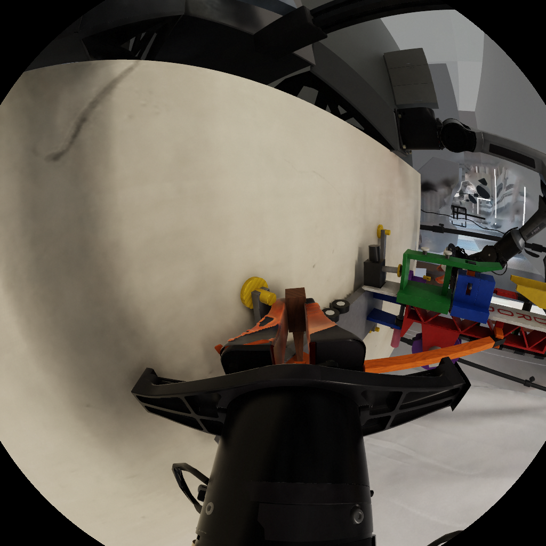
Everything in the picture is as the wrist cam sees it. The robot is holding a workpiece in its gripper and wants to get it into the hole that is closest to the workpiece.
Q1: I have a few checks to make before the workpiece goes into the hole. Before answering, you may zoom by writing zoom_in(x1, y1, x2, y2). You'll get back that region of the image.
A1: zoom_in(250, 290, 350, 390)
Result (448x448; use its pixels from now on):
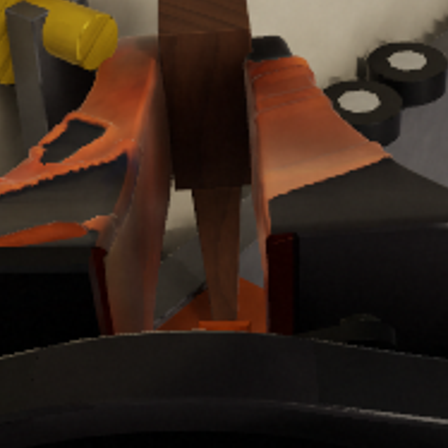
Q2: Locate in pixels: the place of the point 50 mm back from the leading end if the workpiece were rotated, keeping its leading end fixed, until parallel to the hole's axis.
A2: (212, 101)
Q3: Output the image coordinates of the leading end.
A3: (224, 313)
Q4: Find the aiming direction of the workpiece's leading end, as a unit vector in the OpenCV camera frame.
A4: [0.12, 0.88, 0.45]
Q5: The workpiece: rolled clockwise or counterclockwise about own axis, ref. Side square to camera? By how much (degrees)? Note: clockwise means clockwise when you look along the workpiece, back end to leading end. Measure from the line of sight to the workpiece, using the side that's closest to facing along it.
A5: Can't tell exactly from this view: probably between 6 degrees clockwise and 22 degrees counterclockwise. A closer look or another angle would help.
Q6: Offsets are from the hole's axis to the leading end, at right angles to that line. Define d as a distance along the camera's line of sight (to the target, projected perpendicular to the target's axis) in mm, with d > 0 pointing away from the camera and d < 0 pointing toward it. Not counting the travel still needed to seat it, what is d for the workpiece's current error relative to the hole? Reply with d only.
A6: 4.1
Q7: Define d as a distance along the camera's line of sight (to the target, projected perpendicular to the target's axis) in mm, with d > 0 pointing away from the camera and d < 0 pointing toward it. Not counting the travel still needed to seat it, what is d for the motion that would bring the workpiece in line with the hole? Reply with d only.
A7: -4.1
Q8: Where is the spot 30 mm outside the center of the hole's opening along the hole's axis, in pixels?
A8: (218, 213)
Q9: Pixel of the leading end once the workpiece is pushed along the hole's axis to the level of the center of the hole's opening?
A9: (224, 317)
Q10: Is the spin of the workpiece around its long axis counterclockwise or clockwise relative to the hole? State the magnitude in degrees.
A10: Hard to tell from this view: somewhere between 8 degrees clockwise and 20 degrees counterclockwise. I'd look again from closer, or from another side.
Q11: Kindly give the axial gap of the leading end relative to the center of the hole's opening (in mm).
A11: 1.2 mm
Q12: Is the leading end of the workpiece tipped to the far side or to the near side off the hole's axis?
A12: Far side
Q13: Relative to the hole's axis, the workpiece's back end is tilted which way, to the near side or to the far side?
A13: Near side
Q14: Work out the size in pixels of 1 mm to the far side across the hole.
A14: 3.5
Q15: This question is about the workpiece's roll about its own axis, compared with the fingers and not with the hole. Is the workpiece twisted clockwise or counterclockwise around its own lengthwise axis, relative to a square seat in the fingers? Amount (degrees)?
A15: Hard to tell from this view: somewhere between 4 degrees clockwise and 24 degrees counterclockwise. I'd look again from closer, or from another side.
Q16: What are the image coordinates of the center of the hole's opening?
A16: (225, 331)
